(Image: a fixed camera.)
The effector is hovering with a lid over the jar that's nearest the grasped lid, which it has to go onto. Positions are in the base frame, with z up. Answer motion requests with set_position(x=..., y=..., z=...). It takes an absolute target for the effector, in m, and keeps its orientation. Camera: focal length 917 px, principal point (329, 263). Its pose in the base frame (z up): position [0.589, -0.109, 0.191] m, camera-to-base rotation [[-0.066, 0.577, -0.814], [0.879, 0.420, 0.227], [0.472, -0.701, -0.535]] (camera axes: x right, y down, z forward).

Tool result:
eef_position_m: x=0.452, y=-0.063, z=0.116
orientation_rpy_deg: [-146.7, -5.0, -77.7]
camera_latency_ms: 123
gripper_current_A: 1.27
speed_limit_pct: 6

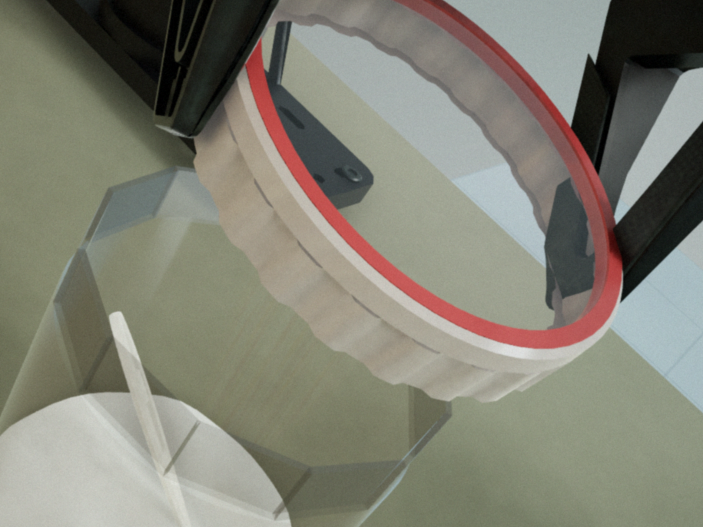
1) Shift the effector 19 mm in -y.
set_position(x=0.452, y=-0.082, z=0.116)
